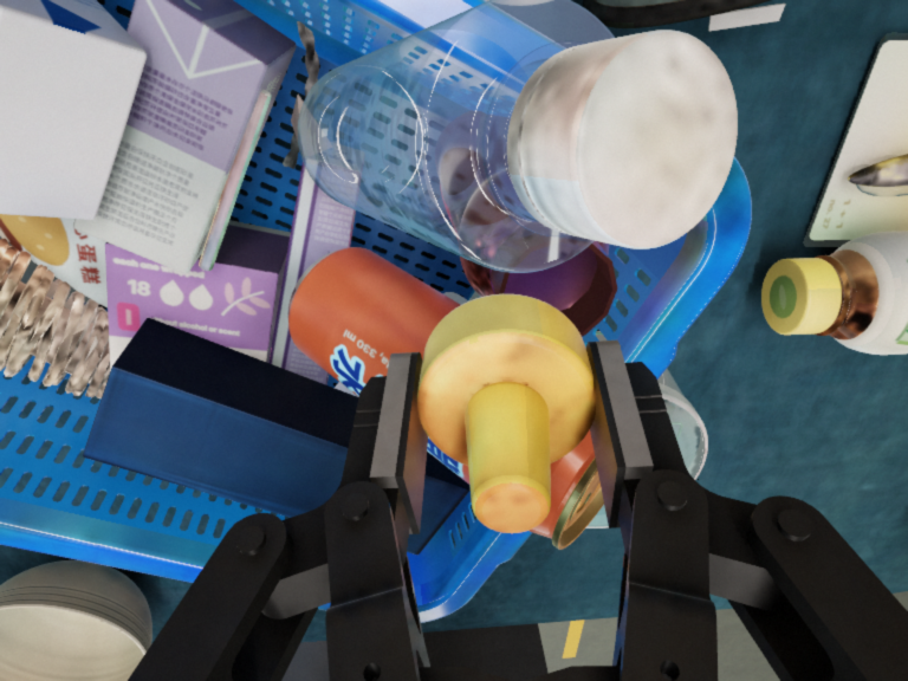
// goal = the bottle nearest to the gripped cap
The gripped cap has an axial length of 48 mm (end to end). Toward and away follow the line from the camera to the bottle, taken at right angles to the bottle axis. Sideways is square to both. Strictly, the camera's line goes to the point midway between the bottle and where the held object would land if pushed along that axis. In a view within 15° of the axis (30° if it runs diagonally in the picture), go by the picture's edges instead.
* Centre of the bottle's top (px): (558, 294)
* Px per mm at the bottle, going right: 3.5

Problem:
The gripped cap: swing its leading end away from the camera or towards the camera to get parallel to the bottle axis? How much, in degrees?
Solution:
3° towards

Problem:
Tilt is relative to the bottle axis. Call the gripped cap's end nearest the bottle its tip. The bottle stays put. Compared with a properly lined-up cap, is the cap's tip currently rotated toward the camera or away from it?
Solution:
The tip is rotated 3° away from the camera.
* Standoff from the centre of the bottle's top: 27.3 mm
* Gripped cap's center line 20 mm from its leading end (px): (506, 413)
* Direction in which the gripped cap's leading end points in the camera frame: [0.04, -0.53, 0.84]
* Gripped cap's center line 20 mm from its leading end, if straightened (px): (517, 413)
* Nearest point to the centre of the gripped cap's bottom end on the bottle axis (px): (582, 345)
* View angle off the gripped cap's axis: 35°

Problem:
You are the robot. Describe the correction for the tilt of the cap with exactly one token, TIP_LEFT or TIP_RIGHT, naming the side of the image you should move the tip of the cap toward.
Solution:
TIP_LEFT

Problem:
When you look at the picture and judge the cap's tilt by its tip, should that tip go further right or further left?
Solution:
The tip should go further left.
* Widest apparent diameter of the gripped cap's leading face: 161 px
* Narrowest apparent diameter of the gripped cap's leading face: 132 px
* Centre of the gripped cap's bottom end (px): (504, 362)
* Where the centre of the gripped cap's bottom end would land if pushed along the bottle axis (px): (490, 309)
